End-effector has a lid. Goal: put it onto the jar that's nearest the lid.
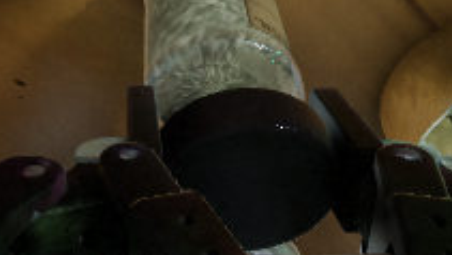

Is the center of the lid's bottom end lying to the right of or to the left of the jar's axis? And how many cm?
right, 0.2 cm

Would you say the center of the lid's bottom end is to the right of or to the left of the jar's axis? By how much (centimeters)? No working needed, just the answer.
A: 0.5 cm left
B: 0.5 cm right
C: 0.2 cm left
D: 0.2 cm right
D

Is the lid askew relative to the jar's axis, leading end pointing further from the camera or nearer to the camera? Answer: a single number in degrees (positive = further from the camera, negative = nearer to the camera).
-1

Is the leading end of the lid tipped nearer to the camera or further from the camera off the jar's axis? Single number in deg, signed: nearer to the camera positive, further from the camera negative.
+1

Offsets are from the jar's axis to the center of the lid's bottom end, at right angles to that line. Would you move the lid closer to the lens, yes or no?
Yes

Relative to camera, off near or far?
Far
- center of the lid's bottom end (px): [239, 156]
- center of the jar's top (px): [223, 110]
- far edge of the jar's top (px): [232, 167]
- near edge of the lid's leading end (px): [229, 88]
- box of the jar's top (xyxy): [142, 42, 305, 168]
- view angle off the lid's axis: 46°
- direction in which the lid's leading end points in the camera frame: [-0.03, -0.61, 0.79]
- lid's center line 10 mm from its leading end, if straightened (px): [244, 185]
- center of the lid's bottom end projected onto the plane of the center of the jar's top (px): [232, 115]
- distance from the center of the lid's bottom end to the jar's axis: 0.3 cm
